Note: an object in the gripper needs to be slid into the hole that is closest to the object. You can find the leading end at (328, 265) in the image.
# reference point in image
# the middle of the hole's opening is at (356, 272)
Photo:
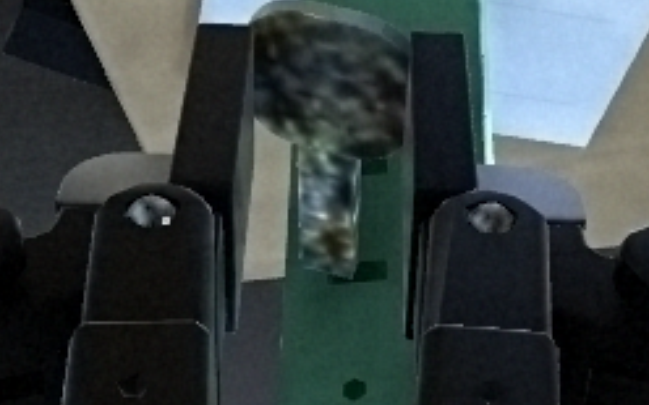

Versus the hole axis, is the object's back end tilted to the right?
Yes

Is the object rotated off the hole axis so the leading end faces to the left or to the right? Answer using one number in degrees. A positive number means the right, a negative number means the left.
-10.7

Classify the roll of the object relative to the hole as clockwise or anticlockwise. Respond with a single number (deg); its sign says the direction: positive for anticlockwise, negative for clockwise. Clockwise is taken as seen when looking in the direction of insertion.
-14.7

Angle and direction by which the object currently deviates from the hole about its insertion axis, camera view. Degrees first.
14.7° clockwise

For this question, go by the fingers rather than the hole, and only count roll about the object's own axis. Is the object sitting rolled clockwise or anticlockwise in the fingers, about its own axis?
Clockwise

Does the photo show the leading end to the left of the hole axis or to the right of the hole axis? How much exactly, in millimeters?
Left, 4 mm

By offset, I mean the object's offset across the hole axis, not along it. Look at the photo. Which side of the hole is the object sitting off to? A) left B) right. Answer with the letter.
A

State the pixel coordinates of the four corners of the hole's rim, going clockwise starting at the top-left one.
(327, 264), (386, 259), (386, 280), (326, 284)

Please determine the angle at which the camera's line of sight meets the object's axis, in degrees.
35.5°

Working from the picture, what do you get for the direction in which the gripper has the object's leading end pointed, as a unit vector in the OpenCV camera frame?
[-0.03, 0.54, 0.84]

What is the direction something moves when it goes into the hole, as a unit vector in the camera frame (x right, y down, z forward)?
[0.16, 0.53, 0.83]

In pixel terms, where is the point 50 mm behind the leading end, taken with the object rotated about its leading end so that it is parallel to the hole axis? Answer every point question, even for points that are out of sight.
(256, 37)

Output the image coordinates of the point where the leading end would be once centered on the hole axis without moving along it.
(353, 262)
